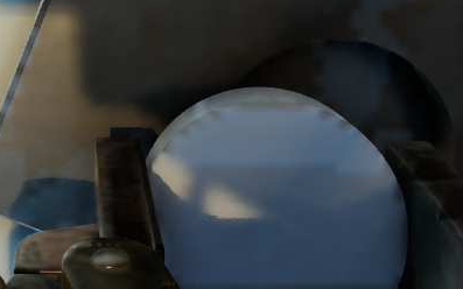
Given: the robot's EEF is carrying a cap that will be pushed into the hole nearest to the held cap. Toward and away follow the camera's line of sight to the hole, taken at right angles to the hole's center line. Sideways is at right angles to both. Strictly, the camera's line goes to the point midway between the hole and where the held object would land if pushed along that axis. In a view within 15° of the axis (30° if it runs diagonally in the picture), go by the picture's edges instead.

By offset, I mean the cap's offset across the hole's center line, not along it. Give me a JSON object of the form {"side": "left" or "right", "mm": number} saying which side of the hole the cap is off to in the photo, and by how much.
{"side": "left", "mm": 14.1}
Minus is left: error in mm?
-14.1 mm
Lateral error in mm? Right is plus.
-14.1 mm
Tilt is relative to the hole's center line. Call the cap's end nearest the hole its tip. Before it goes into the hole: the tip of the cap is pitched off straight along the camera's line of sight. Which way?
Away from the lens
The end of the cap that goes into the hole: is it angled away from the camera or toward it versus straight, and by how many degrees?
Away from the camera, 9°
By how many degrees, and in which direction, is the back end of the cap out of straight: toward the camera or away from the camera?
9°, toward the camera
